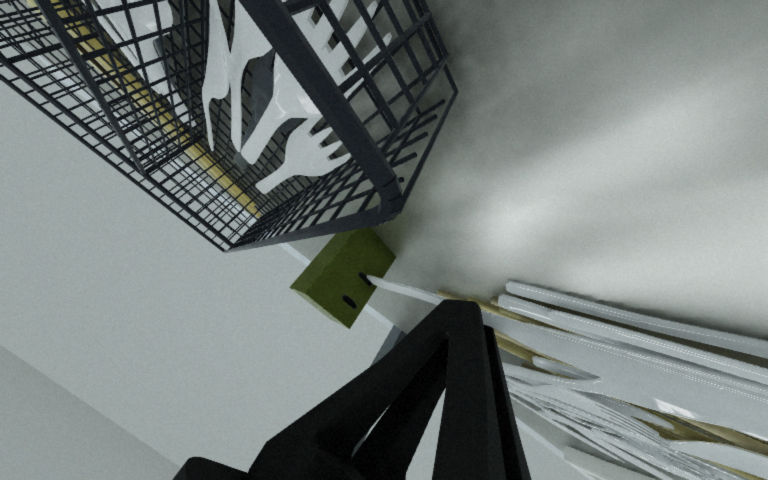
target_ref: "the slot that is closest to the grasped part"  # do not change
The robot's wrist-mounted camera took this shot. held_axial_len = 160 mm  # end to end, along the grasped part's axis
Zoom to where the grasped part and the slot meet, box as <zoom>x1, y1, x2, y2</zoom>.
<zoom>320, 240, 420, 340</zoom>
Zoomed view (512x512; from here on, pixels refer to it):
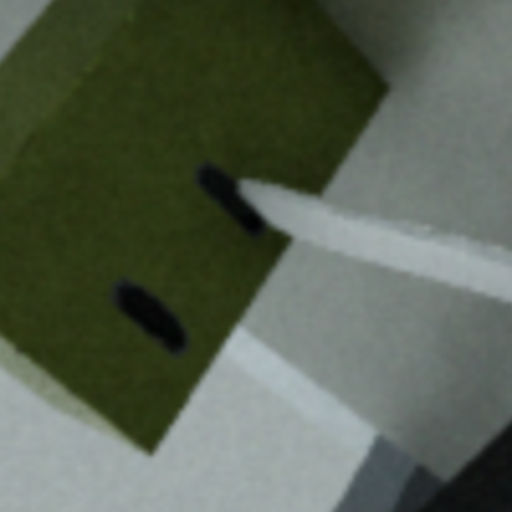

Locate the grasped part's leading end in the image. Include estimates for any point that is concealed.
(256, 202)

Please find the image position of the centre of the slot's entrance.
(233, 198)

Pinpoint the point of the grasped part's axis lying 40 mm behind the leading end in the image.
(455, 274)

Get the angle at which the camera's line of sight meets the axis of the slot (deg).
34°

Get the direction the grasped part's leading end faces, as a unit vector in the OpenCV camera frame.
[-0.56, -0.04, 0.83]

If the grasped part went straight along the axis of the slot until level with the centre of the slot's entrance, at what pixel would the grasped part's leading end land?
(231, 199)

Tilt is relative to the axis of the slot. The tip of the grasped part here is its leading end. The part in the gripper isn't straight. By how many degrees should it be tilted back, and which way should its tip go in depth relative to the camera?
3°, tip toward the camera

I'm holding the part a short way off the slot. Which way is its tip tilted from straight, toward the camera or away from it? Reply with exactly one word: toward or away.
away

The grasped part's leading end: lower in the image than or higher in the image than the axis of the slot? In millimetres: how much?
0 mm

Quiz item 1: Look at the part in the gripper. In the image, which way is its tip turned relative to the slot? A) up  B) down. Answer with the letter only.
A

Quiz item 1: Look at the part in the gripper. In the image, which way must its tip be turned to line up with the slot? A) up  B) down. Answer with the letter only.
B
